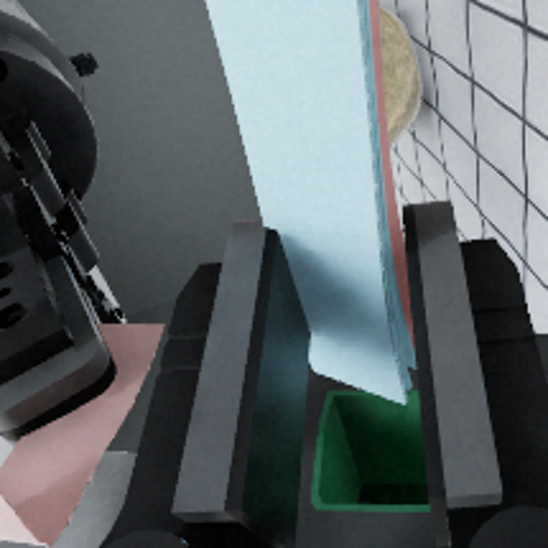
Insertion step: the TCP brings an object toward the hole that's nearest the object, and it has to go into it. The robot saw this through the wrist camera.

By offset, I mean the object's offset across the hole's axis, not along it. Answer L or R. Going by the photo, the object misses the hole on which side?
R
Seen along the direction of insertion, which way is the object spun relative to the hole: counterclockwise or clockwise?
It's spun clockwise.
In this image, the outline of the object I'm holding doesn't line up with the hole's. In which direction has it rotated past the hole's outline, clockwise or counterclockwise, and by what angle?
Clockwise, 20.4°.
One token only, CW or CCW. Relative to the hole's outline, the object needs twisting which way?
CCW
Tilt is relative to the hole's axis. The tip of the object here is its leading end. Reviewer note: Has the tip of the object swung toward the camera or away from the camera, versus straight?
The tip has swung 9.1° away from the camera.
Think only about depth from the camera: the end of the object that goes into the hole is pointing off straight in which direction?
Away from the camera
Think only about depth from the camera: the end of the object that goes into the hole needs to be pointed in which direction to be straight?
Toward the camera
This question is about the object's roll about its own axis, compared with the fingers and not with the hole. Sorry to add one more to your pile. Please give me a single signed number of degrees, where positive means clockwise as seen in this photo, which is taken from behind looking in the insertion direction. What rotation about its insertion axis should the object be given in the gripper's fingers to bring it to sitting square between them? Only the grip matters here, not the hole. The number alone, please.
-24.7
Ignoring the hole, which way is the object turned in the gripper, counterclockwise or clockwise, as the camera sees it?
It's turned clockwise in the gripper.
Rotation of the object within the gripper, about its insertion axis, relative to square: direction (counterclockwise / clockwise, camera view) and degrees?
clockwise, 24.7°
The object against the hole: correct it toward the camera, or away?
toward the camera
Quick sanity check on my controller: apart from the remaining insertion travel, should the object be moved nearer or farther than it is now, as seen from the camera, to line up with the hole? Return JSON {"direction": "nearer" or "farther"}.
{"direction": "nearer"}
